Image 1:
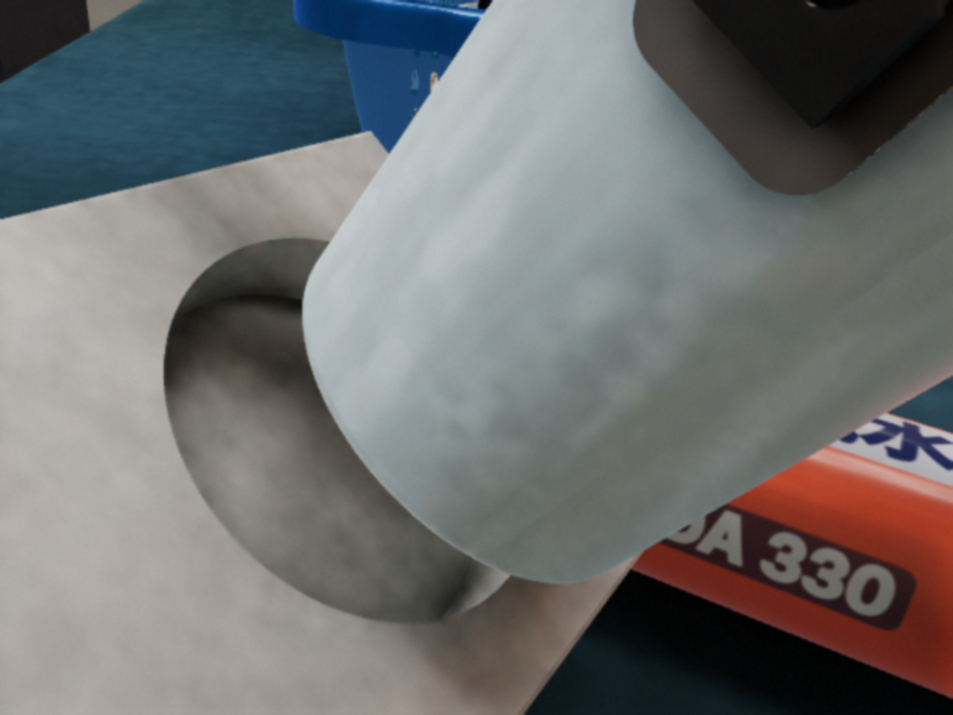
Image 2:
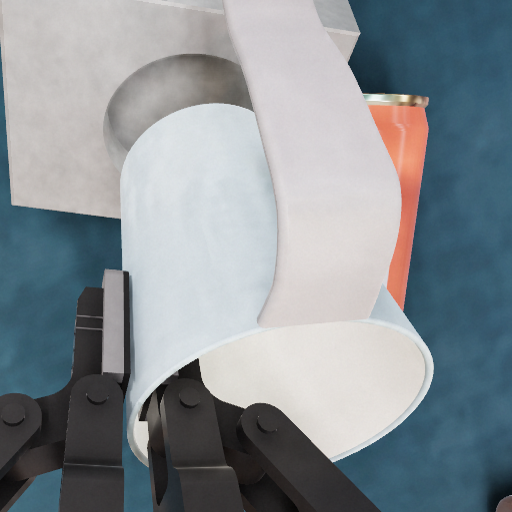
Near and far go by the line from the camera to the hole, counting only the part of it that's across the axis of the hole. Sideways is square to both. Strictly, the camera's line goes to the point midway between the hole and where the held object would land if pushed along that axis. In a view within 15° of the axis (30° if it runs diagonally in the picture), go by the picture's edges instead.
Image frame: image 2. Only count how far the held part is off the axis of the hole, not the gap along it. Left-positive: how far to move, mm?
4.4 mm
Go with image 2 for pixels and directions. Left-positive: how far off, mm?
-4.4 mm
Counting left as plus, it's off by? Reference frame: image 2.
-4.4 mm
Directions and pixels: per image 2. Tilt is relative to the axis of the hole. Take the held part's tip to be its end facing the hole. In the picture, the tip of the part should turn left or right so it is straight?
right
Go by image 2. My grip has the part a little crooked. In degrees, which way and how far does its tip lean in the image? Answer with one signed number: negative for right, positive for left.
10°
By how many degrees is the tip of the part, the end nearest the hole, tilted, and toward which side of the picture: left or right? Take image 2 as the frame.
10° to the left
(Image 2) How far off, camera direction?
9.5 mm too far from the camera.
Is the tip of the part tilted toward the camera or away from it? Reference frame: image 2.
away
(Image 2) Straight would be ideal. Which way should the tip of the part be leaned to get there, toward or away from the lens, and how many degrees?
Toward the lens, 2°
